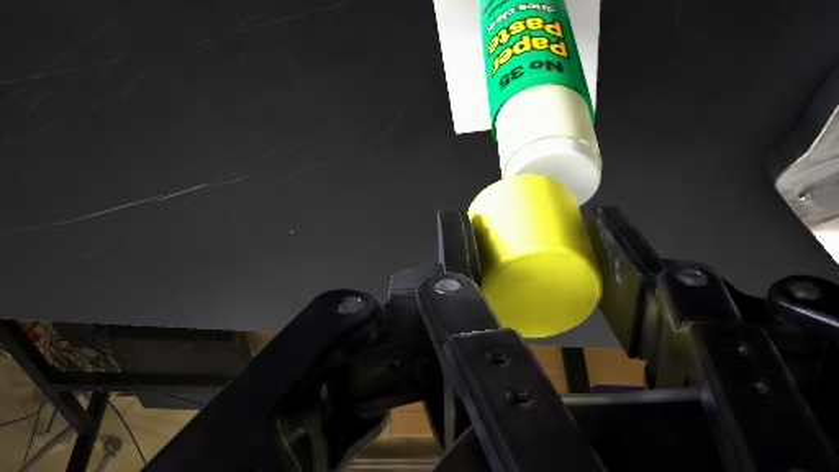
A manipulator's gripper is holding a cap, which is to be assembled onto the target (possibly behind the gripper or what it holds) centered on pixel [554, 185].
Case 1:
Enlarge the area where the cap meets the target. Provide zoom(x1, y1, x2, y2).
zoom(370, 60, 650, 340)
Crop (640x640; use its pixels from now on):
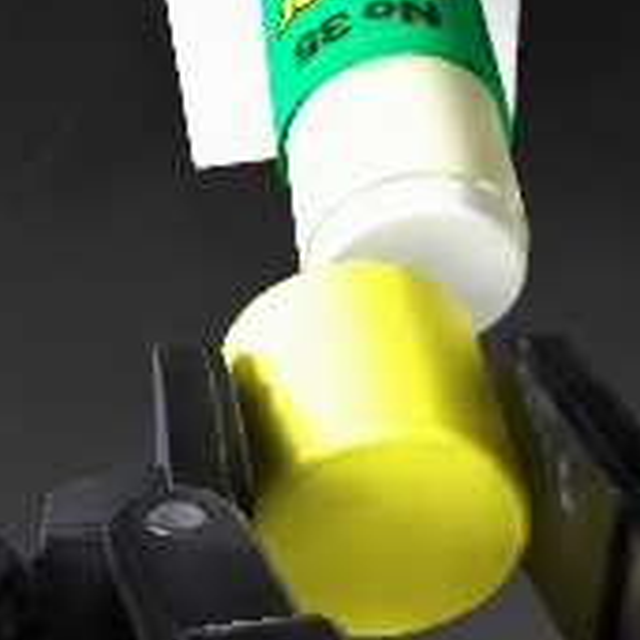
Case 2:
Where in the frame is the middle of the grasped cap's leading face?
[346, 368]
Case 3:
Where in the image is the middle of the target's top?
[420, 287]
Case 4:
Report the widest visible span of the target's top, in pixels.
217 px
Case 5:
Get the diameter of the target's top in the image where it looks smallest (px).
144 px
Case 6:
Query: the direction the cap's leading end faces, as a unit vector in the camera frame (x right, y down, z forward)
[-0.02, -0.63, 0.77]
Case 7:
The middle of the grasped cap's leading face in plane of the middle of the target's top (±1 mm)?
No
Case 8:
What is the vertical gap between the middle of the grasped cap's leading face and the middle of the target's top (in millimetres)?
7.0 mm
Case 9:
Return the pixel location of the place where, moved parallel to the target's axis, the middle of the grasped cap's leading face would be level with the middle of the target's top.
[340, 323]
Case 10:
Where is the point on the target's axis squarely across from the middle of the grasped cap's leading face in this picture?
[428, 331]
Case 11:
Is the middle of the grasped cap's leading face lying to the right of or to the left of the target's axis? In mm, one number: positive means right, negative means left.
-9.8
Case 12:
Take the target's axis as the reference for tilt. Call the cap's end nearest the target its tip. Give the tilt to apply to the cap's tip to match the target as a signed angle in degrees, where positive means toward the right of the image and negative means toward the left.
+4°
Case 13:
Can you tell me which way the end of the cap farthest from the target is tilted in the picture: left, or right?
Right
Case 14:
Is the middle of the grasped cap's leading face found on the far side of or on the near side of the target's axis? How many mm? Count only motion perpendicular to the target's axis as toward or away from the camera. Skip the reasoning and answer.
Far side, 4.0 mm
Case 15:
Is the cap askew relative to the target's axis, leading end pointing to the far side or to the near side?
Far side
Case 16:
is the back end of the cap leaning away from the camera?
no
